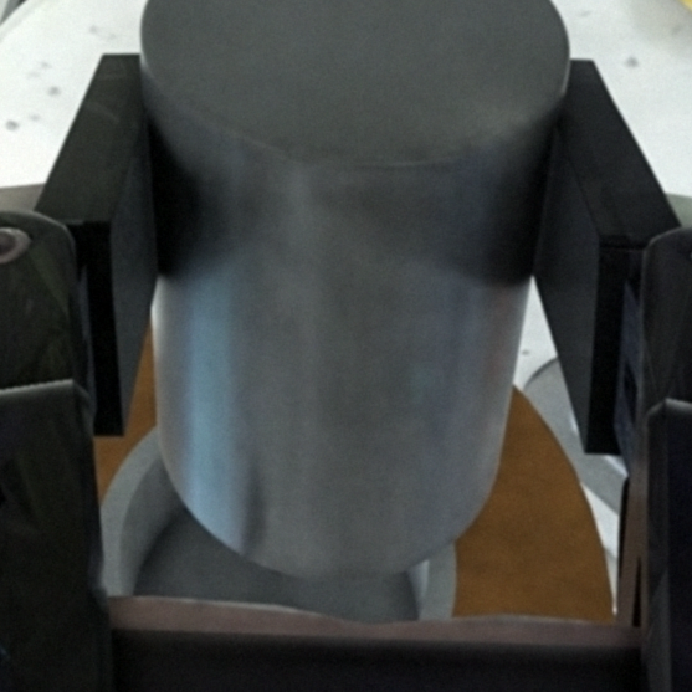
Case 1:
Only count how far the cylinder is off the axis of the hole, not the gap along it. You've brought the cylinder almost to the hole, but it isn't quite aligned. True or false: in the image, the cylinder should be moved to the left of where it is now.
True
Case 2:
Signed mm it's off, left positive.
-7.2 mm
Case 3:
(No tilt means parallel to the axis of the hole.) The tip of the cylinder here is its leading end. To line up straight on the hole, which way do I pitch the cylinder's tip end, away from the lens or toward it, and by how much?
Away from the lens, 5°
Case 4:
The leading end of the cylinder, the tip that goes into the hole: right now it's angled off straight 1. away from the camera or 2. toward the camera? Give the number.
2
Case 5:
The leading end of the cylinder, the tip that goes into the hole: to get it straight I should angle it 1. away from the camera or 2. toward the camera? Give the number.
1
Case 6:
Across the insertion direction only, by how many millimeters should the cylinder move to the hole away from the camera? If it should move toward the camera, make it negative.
+0.7 mm
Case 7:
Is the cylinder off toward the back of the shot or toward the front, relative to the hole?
Toward the front
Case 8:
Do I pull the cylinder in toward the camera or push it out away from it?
Push it out away from the camera, 0.7 mm.
